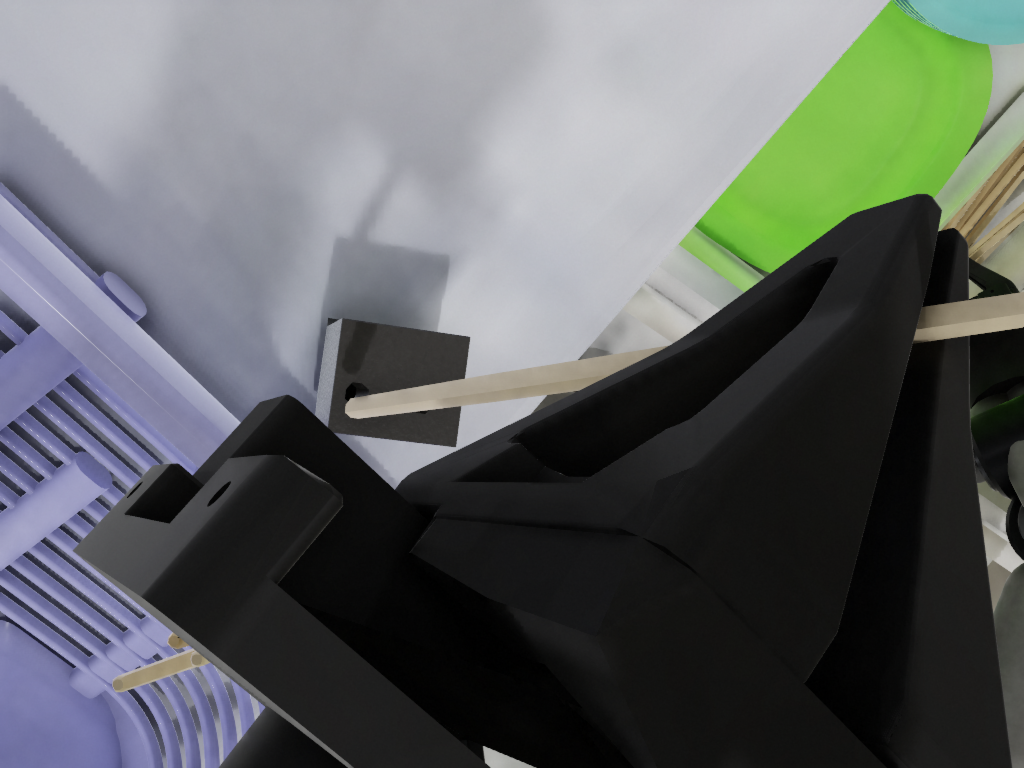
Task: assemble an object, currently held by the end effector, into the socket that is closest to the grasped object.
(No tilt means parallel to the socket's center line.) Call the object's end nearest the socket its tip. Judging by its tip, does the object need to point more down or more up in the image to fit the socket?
up

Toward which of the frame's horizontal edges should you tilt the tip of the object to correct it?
Toward the top edge

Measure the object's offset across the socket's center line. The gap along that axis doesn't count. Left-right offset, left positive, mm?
3.2 mm

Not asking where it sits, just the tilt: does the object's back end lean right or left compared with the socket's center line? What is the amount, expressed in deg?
right, 13°

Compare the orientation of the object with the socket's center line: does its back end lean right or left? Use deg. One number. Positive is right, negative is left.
+13

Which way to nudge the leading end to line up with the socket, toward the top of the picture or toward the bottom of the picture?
up
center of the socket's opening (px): (356, 394)
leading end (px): (353, 408)
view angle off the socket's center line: 6°
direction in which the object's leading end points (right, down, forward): [-0.47, 0.07, 0.88]

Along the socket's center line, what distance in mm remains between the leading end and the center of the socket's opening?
Can't tell exactly from nearly end-on: roughly 7 to 41 mm. A look from the side would settle it.
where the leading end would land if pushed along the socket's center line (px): (346, 406)
